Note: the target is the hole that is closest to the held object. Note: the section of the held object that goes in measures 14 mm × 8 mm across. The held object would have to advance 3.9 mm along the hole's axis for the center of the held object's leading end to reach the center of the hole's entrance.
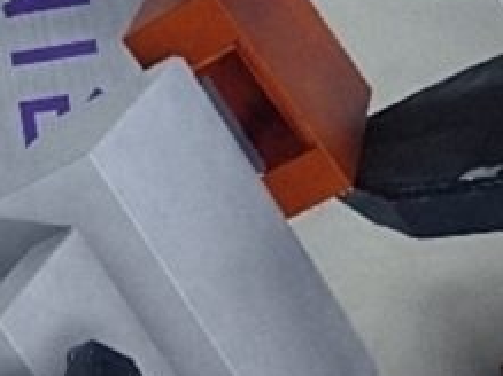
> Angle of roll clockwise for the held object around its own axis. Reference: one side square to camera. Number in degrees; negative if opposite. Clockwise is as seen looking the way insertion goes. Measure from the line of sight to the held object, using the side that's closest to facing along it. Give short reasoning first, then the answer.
Across its leading end, its midline runs from [191, 82] to [244, 166]
Square to the camera, that would run from [177, 94] to [258, 155]
So it's rolled about 24° clockwise
Answer: 24
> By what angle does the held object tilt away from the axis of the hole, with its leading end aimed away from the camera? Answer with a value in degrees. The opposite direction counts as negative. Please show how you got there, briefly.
If it were straight, the held object would be seen about 31° from end-on
It's seen about 31° from end-on
Its back end leans 31 - 31 = 0°
Answer: 0
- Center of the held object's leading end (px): [218, 124]
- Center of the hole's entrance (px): [237, 113]
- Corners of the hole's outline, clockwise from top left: [168, 81], [234, 45], [307, 145], [241, 179]
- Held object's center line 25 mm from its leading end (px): [147, 218]
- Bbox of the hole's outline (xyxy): [168, 45, 307, 179]
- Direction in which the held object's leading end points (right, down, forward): [0.35, -0.38, 0.85]
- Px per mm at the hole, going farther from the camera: 6.9
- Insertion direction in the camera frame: [0.23, -0.45, 0.86]
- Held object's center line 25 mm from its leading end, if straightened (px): [175, 234]
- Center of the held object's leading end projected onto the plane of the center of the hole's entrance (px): [223, 109]
